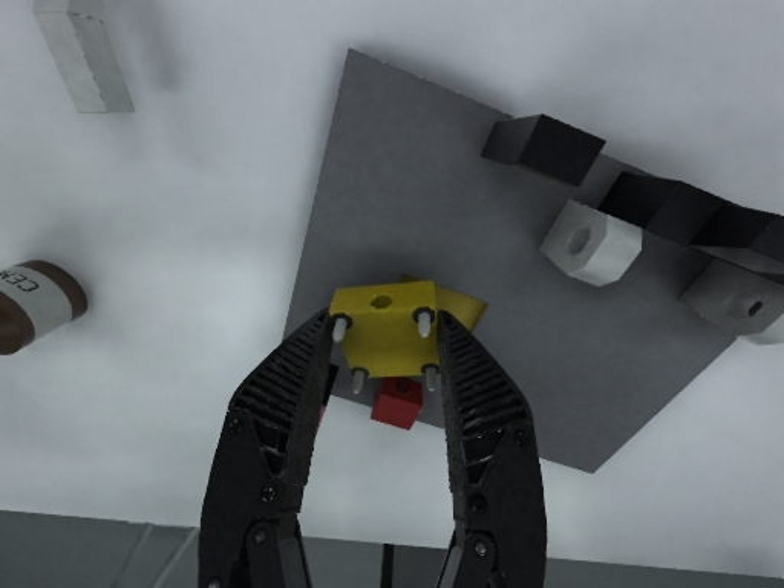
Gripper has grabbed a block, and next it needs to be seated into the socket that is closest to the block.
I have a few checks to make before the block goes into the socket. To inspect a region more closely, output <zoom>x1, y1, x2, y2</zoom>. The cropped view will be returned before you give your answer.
<zoom>280, 150, 630, 500</zoom>
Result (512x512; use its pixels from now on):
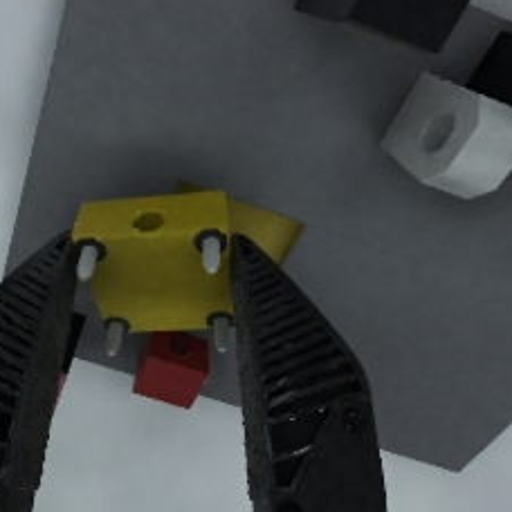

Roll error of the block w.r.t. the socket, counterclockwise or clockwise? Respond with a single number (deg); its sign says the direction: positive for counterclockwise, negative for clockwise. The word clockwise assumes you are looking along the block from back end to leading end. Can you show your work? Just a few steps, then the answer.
Across its leading end, its midline runs from [100, 251] to [229, 242]
Matched to the socket, that would run from [100, 228] to [223, 264]
So it's rolled about 27° counterclockwise
=> 27

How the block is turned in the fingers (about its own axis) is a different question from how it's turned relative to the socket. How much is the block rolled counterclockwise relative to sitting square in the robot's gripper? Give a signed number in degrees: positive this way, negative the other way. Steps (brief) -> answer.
Across its leading end, its midline runs from [100, 251] to [229, 242]
Square in the fingers, that would run from [98, 244] to [229, 249]
So it's rolled about 9° counterclockwise
=> 9

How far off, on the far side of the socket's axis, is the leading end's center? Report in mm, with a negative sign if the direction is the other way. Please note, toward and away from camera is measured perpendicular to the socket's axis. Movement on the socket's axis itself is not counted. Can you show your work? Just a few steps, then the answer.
Leading end at [163, 246], socket at [217, 256]
Gap along the axis ≈ 6.9 mm
Pushed straight in, it lands at [164, 236]
Its miss has a component of 18.7 px toward the camera
Scale that way ≈ 2.34 px/mm
Offset = 18.7 / 2.34 = 8.0 mm
=> -8.0

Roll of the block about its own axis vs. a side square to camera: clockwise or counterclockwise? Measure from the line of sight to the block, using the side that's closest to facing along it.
Counterclockwise

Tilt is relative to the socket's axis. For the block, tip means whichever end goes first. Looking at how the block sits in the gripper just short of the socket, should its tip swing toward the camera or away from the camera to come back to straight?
Its tip should swing 12° away from the camera.

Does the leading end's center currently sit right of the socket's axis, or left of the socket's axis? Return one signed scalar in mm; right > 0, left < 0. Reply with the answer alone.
-19.4

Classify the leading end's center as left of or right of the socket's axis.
Left

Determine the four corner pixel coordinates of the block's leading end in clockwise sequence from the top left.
[83, 200], [224, 188], [233, 287], [114, 293]

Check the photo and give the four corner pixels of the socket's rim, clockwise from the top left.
[178, 179], [307, 224], [250, 322], [136, 286]

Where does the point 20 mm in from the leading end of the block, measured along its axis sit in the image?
[159, 290]

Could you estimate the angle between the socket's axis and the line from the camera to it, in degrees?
33

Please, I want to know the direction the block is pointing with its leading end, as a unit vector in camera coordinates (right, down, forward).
[0.07, -0.62, 0.78]

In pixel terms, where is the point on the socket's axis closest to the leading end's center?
[218, 267]

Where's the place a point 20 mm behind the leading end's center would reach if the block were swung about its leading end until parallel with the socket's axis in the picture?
[159, 280]
